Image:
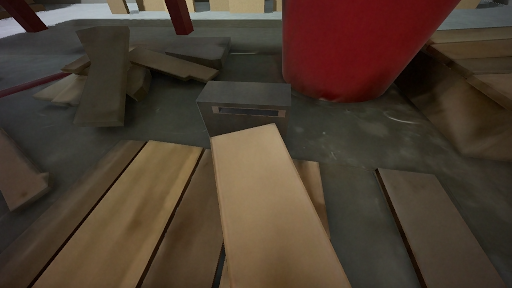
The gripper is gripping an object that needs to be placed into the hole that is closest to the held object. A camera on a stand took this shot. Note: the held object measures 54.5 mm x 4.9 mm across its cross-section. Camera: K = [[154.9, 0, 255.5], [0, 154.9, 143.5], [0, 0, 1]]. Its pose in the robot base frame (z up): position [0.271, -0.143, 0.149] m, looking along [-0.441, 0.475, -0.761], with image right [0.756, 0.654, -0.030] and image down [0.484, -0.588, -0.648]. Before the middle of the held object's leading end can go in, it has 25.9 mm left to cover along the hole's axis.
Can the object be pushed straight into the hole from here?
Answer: Not yet. Swing the object's rear end 23 deg left, pivoting on its leading end. Then push it straight in.
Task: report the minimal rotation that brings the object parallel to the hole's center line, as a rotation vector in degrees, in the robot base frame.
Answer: [-5, -3, -23]
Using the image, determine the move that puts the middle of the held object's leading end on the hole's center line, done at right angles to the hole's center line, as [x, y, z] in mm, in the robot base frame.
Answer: [-0.3, -0.2, 0.0]
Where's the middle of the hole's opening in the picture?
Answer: (248, 111)
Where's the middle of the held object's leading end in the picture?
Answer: (243, 131)
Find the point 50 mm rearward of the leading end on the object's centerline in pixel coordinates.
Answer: (260, 188)
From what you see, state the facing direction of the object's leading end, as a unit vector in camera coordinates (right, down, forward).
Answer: [-0.27, -0.79, 0.55]
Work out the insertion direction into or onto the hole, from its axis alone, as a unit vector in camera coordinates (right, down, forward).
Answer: [0.13, -0.76, 0.64]
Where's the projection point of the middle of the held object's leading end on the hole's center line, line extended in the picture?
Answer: (242, 131)
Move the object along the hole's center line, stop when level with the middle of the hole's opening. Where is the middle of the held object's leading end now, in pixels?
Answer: (248, 111)
